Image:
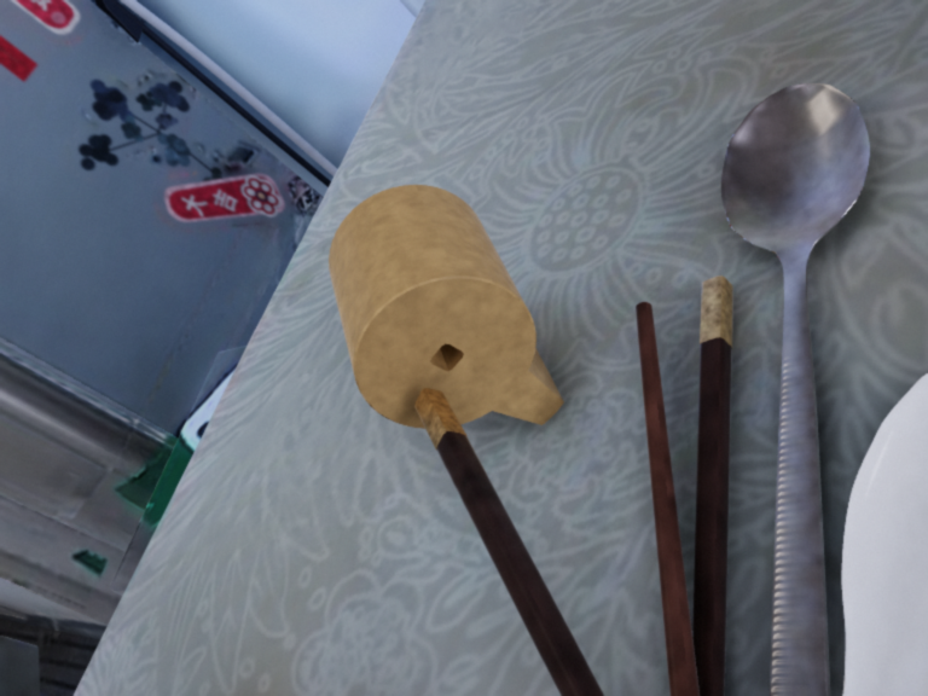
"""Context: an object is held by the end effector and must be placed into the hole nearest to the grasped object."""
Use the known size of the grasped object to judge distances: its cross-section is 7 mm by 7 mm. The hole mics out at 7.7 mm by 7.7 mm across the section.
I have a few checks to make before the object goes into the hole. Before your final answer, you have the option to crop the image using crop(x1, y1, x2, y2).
crop(360, 320, 530, 490)
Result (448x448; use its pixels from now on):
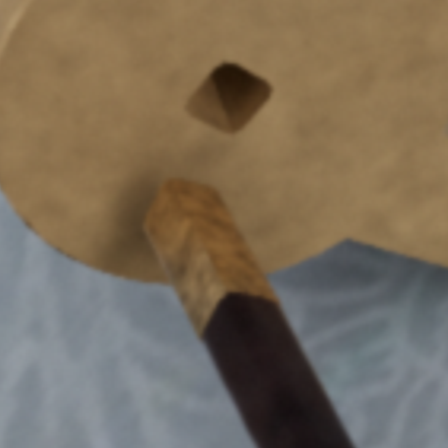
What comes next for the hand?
Swing the object's rear end 5° left and 4° to the far side, pivoting on its leading end. Twist it 12° clockwise, as seen from its rear end. Shift the object 8.8 mm right and 6.0 mm to the near side. Then slide it straight in.
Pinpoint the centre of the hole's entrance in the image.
[229, 98]
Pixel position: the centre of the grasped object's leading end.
[179, 204]
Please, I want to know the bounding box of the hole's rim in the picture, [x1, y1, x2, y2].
[179, 57, 278, 138]
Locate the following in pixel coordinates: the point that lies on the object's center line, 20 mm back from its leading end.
[235, 312]
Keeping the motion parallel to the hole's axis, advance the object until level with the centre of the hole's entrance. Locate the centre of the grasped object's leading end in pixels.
[166, 167]
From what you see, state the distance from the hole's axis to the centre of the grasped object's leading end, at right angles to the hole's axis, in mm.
10.6
